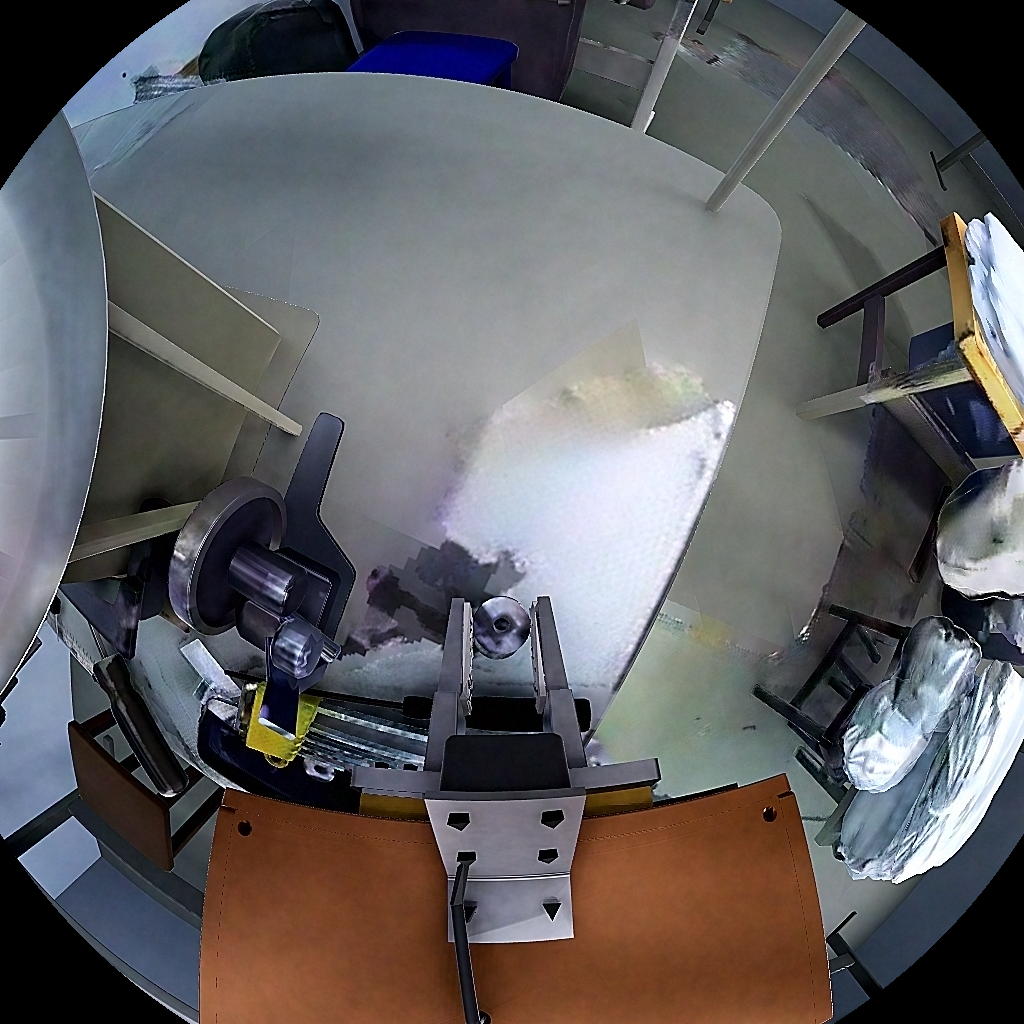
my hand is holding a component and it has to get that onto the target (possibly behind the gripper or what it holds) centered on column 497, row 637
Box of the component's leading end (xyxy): [474, 595, 528, 649]
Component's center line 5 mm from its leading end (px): (501, 624)
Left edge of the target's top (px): (473, 637)
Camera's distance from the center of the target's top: 19.4 cm
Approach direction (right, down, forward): [-0.03, -0.02, 1.00]
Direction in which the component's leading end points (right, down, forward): [-0.03, 0.14, 0.99]
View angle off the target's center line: 18°
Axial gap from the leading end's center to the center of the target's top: 23.2 mm
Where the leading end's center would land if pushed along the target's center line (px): (501, 608)
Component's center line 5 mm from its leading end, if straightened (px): (501, 626)
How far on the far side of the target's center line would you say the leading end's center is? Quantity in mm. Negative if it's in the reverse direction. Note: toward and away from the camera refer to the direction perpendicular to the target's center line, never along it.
-14.0
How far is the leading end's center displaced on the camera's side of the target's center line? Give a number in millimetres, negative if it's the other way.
14.0
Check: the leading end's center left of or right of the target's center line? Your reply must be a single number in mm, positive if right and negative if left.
1.7
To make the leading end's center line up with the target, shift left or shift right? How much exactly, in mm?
Left, 1.7 mm
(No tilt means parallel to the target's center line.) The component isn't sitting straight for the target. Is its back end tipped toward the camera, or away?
Toward
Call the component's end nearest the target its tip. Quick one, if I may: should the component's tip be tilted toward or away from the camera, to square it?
Toward
